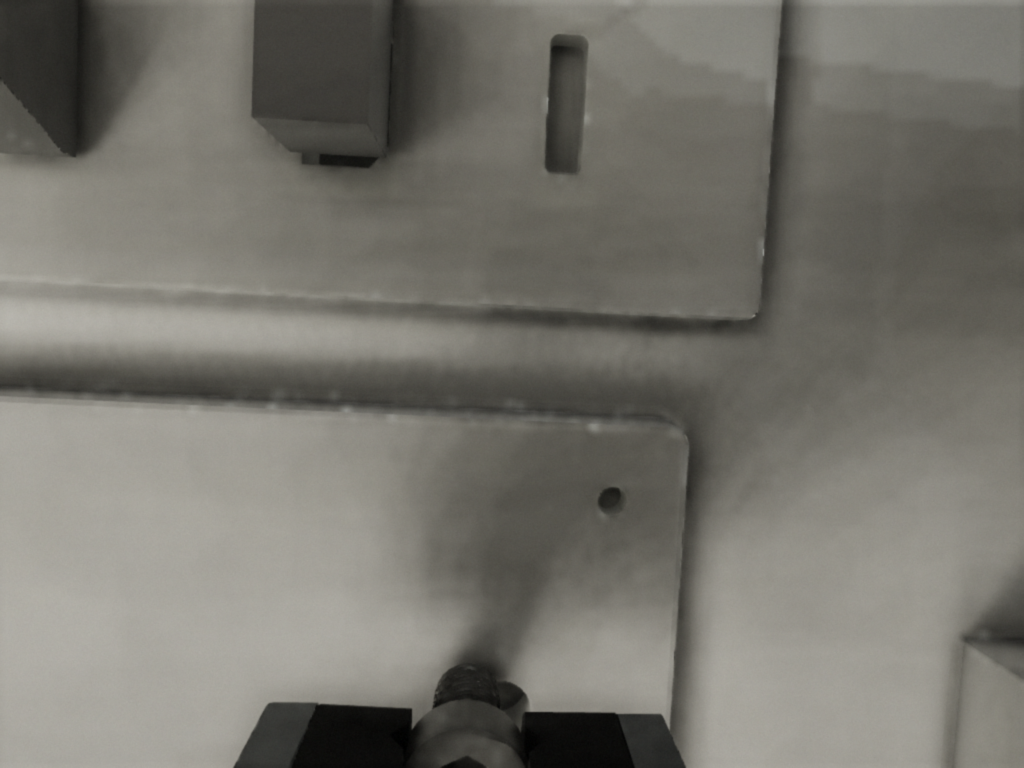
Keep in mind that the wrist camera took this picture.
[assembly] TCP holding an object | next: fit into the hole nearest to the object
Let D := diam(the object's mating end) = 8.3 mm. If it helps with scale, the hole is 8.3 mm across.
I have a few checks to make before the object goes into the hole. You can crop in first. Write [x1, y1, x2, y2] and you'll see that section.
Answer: [330, 528, 570, 768]
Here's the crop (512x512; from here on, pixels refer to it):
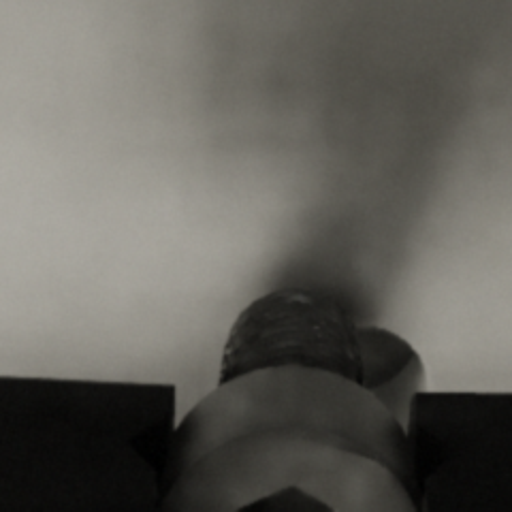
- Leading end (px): (292, 355)
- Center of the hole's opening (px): (360, 393)
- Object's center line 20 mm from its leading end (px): (288, 495)
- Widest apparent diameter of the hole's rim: 135 px
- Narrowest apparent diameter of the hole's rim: 129 px
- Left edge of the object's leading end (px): (222, 357)
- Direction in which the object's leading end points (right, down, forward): [-0.04, 0.04, 1.00]
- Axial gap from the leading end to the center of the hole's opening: 3 mm
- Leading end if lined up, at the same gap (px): (362, 416)
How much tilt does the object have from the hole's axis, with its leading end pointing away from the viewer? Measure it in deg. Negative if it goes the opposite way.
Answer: 7
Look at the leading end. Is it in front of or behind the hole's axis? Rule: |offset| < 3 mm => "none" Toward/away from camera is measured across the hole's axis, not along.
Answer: In front
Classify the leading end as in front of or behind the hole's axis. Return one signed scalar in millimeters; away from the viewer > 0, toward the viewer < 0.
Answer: -4
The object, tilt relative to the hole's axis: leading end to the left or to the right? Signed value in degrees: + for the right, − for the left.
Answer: 0
